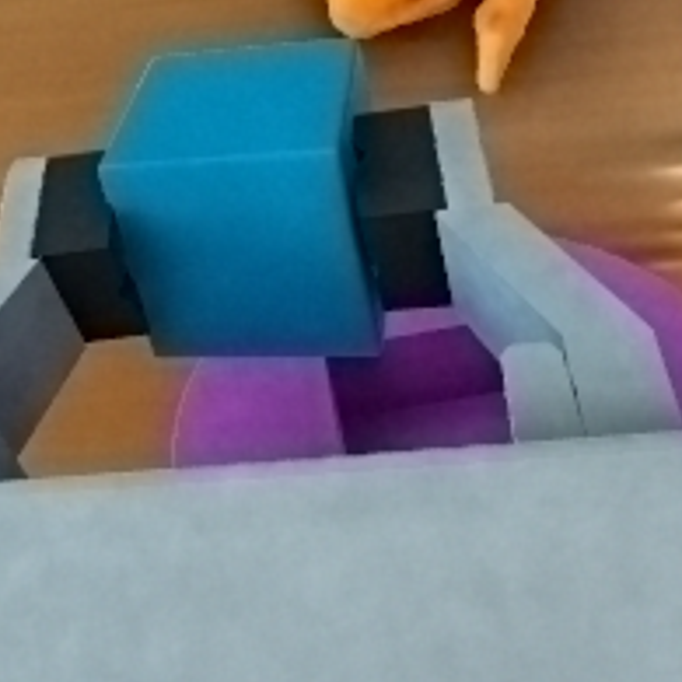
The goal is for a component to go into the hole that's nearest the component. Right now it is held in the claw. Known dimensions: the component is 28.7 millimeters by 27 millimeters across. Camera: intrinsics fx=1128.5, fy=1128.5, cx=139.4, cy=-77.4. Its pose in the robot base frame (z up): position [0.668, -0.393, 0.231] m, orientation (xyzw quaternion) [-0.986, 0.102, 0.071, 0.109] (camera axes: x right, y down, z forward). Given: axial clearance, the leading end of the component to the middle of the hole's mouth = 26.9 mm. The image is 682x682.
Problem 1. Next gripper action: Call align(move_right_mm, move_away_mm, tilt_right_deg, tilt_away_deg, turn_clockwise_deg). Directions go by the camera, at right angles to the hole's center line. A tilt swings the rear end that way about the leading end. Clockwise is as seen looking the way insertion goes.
align(18.8, 2.0, 0, -1, -13)
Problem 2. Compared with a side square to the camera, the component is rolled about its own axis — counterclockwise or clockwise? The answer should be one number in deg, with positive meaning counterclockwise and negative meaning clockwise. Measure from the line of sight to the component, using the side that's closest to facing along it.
-17
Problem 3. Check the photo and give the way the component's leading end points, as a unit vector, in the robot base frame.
[0.00, -0.84, -0.54]
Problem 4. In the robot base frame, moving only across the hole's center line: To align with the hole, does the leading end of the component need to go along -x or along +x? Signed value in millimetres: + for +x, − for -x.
18.8
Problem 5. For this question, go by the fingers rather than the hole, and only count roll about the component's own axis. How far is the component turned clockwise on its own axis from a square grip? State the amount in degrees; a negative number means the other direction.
7
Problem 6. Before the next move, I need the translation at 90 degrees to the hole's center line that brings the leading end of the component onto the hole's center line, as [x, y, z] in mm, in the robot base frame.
[18.8, 1.1, -1.7]
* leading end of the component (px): [280, 285]
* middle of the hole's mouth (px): [451, 407]
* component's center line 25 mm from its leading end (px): [239, 122]
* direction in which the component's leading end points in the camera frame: [0.24, 0.91, 0.32]
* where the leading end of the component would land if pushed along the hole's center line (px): [319, 440]
